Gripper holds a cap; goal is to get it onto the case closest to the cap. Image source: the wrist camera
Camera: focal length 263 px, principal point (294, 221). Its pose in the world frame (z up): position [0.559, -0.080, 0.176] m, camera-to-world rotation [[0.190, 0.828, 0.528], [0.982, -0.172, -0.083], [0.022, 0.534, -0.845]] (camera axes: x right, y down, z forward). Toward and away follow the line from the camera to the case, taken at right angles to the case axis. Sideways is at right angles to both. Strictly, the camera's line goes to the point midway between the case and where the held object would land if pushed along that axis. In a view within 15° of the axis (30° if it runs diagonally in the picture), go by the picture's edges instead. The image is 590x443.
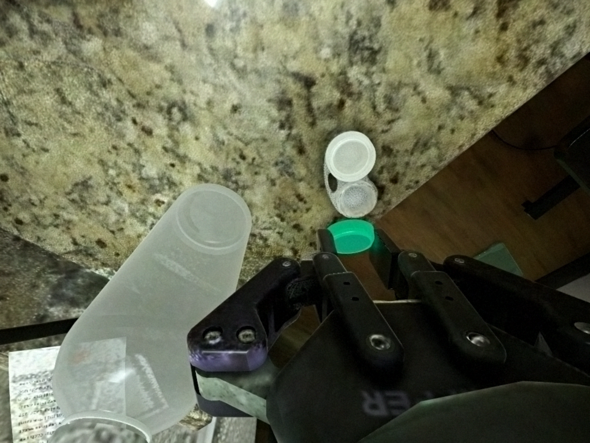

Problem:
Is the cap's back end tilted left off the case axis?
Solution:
Yes

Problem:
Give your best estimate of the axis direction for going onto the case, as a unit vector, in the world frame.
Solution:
[0.00, 0.00, -1.00]
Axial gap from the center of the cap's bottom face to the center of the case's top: 24.3 mm

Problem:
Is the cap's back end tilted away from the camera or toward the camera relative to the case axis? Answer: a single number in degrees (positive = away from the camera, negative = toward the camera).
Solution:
24

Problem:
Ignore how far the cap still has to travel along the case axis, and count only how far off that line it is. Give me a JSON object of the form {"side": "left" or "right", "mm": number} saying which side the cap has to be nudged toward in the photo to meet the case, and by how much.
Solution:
{"side": "right", "mm": 12.6}

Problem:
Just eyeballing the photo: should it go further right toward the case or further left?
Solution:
It should go further right.
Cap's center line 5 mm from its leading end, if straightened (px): (350, 236)
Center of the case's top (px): (357, 201)
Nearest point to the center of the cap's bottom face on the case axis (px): (365, 219)

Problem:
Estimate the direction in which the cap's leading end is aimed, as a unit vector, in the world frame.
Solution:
[-0.43, 0.08, -0.90]

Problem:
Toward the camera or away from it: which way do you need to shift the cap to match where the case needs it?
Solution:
Toward

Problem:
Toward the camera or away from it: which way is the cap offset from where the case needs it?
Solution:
Away
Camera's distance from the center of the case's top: 19.0 cm
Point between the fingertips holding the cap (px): (348, 241)

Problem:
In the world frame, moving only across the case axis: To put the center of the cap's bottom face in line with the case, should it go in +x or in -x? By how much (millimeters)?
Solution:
7.1 mm -x
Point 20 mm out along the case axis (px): (364, 216)
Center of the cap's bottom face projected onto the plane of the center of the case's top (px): (342, 212)
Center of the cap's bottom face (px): (348, 232)
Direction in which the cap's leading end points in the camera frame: [-0.02, -0.85, 0.53]
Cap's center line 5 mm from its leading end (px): (349, 239)
